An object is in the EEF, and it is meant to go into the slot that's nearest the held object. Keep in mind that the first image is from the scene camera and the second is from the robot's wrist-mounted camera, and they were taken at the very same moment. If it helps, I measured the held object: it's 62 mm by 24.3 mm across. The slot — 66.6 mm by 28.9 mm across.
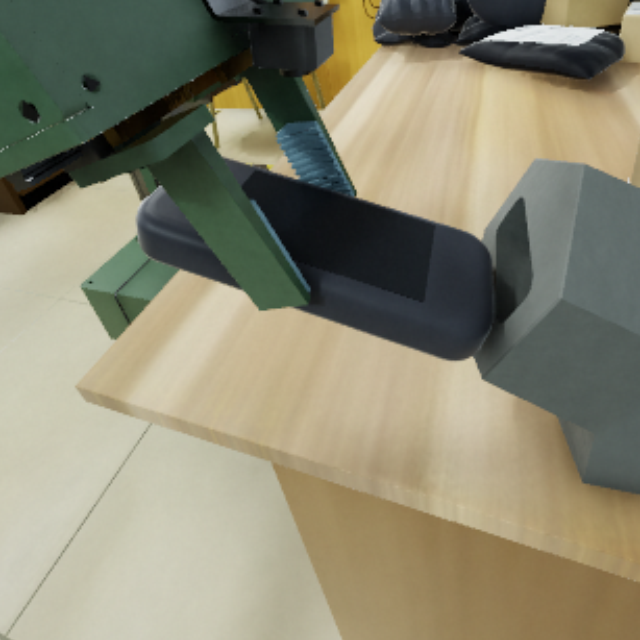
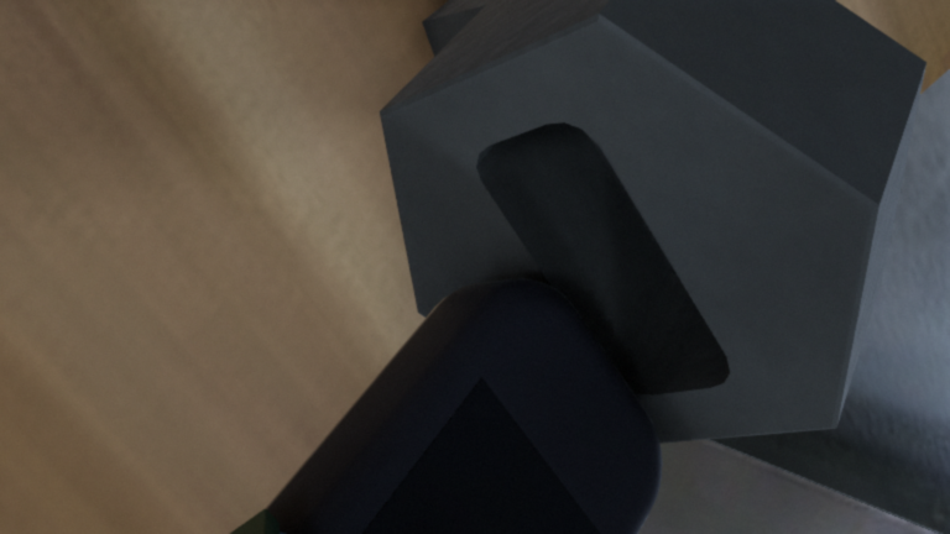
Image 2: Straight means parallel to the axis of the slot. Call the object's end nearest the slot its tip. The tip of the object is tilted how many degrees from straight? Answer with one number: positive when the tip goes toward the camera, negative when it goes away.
+8°
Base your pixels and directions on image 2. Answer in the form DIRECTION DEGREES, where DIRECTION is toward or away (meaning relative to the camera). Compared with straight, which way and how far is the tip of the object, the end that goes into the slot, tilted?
toward 8
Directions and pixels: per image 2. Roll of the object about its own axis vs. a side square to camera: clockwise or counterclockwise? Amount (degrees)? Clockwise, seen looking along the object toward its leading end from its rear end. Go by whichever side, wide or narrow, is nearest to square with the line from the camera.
35 degrees clockwise
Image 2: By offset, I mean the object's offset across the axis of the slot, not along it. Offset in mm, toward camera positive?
-23 mm
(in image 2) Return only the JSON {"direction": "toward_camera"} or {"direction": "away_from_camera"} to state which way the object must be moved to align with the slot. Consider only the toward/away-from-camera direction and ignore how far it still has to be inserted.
{"direction": "toward_camera"}
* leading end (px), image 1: (487, 299)
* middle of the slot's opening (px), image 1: (511, 253)
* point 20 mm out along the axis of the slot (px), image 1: (472, 235)
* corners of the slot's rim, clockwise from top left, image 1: (523, 191), (534, 288), (496, 330), (495, 229)
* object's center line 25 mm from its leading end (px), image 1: (433, 281)
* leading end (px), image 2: (581, 358)
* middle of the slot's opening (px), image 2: (604, 270)
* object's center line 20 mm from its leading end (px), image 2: (533, 427)
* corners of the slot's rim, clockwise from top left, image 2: (463, 154), (578, 112), (743, 383), (626, 398)
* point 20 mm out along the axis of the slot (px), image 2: (565, 336)
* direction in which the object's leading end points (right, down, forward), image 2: [0.54, -0.65, 0.53]
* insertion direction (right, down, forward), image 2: [0.45, -0.61, 0.65]
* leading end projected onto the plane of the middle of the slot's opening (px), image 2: (588, 347)
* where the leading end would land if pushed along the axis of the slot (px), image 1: (495, 302)
